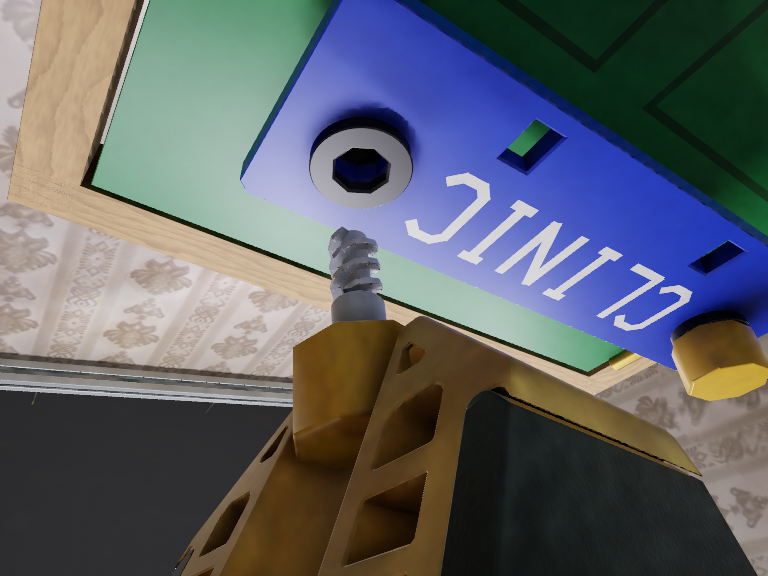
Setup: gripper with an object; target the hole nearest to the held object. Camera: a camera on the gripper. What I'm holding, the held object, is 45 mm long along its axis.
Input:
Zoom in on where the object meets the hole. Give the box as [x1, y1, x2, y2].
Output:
[160, 80, 510, 430]
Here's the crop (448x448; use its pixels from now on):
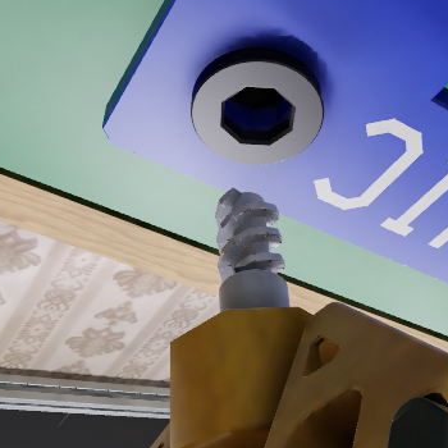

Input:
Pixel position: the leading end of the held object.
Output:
x=246, y=203

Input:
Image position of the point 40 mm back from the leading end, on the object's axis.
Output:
x=264, y=431

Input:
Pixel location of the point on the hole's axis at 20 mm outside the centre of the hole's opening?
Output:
x=259, y=196

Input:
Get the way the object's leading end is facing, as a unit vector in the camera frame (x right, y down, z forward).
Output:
[-0.09, -0.80, 0.59]

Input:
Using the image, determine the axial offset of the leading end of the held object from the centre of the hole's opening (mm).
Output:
20 mm

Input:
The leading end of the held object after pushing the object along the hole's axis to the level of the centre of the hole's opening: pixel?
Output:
x=246, y=124

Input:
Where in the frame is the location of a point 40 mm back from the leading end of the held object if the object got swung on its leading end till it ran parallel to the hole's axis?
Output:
x=246, y=427

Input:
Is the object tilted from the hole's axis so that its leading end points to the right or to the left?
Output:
Left

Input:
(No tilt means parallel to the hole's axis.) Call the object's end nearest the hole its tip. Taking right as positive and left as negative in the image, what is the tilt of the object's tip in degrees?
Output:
-3°

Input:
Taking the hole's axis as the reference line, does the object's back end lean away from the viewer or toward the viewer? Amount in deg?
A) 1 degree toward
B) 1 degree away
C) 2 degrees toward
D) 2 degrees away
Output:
D

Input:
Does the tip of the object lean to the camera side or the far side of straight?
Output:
It leans to the camera side, by 2°.

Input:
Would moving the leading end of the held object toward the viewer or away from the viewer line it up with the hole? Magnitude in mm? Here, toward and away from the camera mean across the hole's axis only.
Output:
Toward, 2 mm

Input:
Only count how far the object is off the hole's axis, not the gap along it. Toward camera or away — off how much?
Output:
2 mm away from the camera.

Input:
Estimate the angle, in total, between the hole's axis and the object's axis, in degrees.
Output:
4 degrees
